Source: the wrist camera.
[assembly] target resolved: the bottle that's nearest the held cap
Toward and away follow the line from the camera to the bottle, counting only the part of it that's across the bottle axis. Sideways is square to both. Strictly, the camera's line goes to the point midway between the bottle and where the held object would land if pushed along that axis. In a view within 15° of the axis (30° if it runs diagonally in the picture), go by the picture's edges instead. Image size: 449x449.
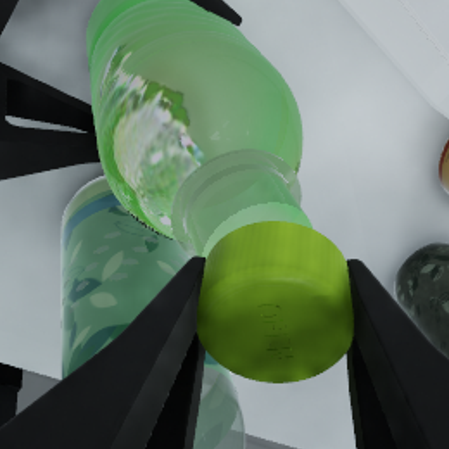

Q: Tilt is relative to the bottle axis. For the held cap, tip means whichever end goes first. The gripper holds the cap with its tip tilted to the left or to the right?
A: The tip is tilted to the right.
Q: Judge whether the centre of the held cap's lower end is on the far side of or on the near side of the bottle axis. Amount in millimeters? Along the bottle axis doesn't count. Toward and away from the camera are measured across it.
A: 2.8 mm to the far side
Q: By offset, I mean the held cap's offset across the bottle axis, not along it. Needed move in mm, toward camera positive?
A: 2.8 mm
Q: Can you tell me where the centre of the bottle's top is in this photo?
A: (259, 252)
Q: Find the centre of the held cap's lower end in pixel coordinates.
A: (276, 278)
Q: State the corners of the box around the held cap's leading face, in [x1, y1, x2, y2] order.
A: [204, 221, 349, 329]
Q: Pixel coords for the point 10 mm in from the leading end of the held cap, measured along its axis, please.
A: (274, 318)
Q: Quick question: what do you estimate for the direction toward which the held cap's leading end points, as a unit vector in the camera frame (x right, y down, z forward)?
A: [0.05, -0.44, 0.89]
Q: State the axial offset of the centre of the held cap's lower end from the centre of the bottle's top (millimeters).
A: 6.0
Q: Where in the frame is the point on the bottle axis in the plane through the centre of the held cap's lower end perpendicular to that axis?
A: (269, 271)
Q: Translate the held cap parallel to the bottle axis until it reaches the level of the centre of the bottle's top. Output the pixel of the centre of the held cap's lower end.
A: (266, 259)
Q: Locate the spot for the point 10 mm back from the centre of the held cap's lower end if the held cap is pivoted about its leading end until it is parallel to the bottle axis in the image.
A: (294, 315)
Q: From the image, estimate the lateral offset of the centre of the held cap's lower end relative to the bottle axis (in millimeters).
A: 2.9
